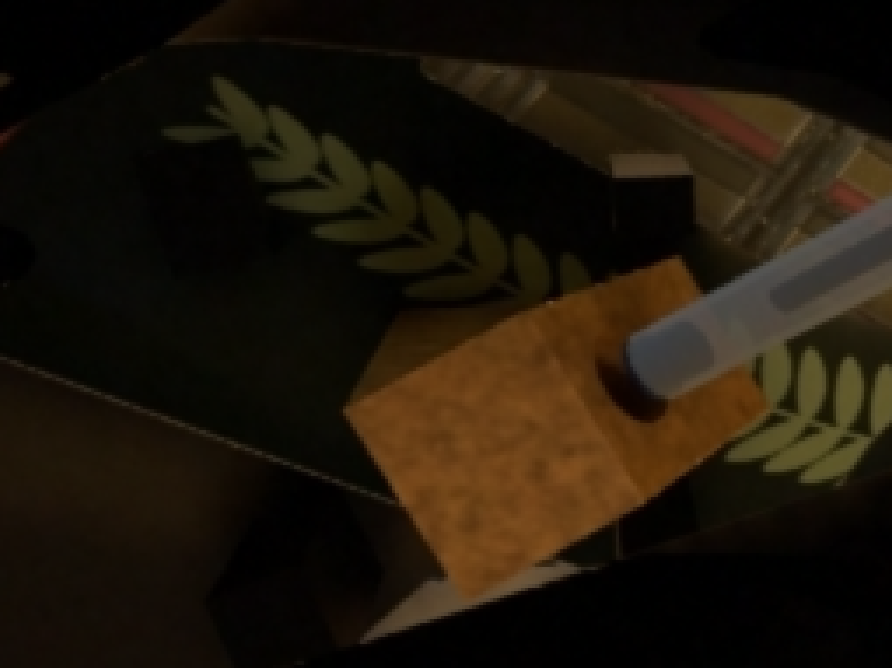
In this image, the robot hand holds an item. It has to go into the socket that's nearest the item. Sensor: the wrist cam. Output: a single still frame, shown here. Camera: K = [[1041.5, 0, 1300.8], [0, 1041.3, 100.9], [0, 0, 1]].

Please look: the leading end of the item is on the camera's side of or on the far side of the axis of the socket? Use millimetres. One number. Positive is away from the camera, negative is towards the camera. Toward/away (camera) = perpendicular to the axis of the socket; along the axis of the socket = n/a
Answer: -2

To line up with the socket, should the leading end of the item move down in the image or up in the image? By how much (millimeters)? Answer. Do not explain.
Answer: 0 mm

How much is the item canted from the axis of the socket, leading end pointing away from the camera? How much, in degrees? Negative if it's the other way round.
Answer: 16
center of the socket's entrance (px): (631, 376)
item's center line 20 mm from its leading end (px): (757, 311)
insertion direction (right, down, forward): [-0.87, 0.49, -0.01]
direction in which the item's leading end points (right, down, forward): [-0.86, 0.43, 0.27]
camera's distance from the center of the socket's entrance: 16.4 cm
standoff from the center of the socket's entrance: 3 mm
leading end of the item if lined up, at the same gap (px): (652, 364)
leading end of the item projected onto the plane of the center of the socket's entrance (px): (622, 382)
